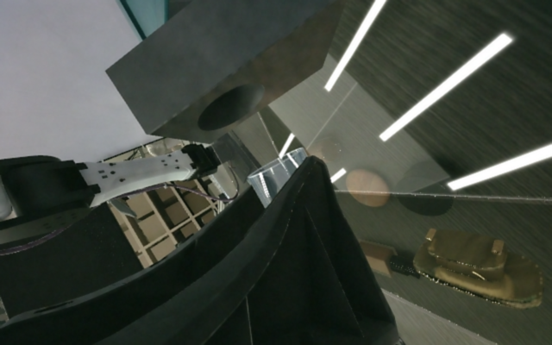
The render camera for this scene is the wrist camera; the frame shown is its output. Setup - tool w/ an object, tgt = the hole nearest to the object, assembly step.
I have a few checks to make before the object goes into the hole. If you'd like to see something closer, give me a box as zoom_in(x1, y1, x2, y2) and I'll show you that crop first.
zoom_in(170, 70, 330, 230)
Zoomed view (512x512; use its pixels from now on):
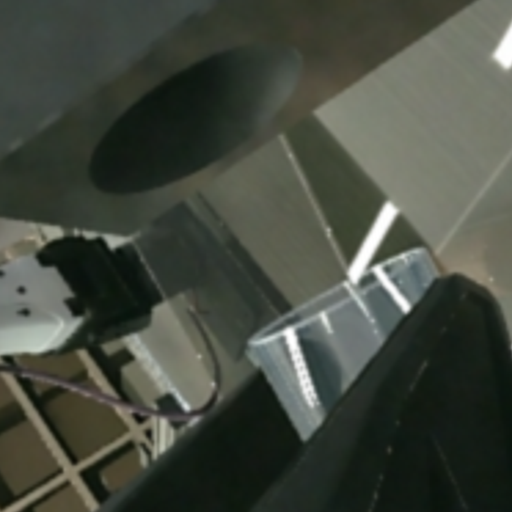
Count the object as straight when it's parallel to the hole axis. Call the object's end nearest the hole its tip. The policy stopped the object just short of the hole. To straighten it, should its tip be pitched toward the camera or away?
Its tip should be pitched away from the camera.
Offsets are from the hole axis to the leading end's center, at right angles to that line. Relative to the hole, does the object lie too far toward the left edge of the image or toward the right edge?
It lies too far toward the right edge.
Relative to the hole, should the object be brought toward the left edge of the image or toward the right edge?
It should be brought toward the left edge.
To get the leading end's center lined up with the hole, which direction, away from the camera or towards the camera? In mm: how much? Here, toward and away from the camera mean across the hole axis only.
10.2 mm towards
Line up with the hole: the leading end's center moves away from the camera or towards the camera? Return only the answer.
towards
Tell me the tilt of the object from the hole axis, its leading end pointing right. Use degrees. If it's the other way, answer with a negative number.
4
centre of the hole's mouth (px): (200, 125)
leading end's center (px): (335, 293)
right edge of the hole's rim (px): (302, 61)
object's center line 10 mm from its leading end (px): (359, 339)
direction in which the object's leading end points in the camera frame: [-0.47, -0.87, -0.13]
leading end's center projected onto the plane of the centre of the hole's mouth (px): (231, 130)
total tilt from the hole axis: 7°
